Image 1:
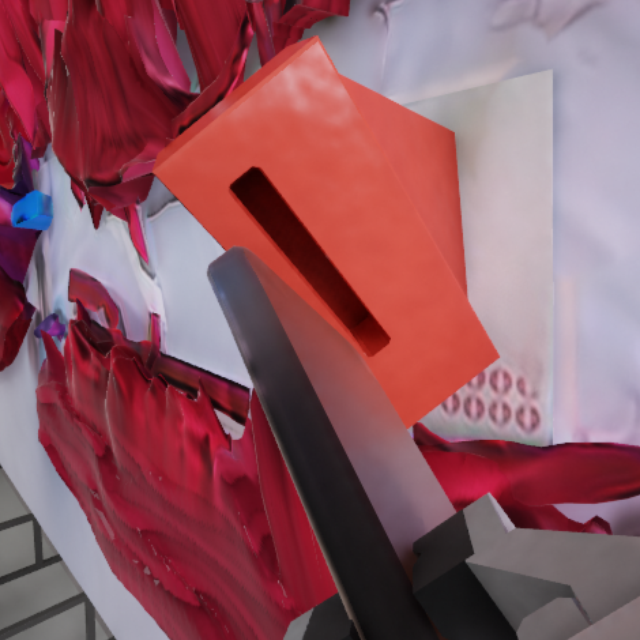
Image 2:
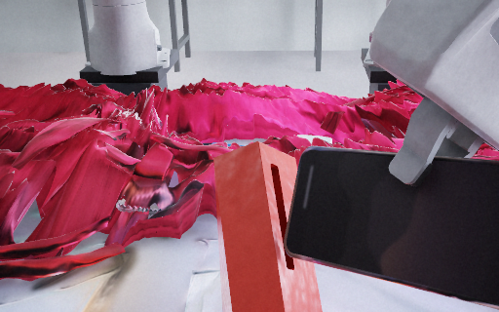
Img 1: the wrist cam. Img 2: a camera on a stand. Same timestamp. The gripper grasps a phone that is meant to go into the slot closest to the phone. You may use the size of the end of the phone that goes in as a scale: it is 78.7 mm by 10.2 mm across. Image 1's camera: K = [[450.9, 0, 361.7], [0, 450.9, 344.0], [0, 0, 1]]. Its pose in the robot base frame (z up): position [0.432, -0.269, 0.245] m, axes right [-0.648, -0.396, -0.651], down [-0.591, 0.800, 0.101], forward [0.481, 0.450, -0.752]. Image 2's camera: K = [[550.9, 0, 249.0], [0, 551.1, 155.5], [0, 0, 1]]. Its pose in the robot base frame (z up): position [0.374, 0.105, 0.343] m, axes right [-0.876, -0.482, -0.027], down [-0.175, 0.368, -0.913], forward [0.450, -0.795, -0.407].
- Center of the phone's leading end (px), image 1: (295, 312)
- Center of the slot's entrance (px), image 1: (321, 276)
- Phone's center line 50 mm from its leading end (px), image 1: (374, 454)
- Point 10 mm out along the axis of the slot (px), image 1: (329, 286)
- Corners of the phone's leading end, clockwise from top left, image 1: (209, 264), (242, 239), (352, 344), (330, 359)
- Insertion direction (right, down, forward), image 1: [-0.33, -0.47, 0.82]
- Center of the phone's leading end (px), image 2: (294, 200)
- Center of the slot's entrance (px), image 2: (282, 215)
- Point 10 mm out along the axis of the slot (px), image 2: (293, 211)
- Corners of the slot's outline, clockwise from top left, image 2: (269, 162), (278, 166), (295, 270), (286, 269)
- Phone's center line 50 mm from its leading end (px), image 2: (357, 211)
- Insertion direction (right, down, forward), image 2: [-0.82, 0.30, 0.48]
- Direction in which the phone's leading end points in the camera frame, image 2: [-0.77, -0.09, 0.64]
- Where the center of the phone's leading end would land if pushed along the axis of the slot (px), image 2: (272, 206)
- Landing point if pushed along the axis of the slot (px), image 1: (284, 290)
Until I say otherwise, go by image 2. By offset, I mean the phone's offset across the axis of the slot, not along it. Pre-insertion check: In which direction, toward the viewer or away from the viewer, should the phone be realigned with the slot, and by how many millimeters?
Away from the viewer, 11 mm
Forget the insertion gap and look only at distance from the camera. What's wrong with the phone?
Too close to the camera.
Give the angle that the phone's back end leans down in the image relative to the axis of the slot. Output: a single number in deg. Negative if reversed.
22
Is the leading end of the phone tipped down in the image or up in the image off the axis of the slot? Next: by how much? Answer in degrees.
Up, 22°
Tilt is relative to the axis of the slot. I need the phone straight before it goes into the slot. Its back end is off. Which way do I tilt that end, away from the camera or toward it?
Away from the camera.
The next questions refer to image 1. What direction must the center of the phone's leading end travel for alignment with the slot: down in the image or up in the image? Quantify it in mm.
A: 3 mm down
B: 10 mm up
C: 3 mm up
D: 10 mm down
C
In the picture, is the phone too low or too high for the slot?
It's too low in the picture.
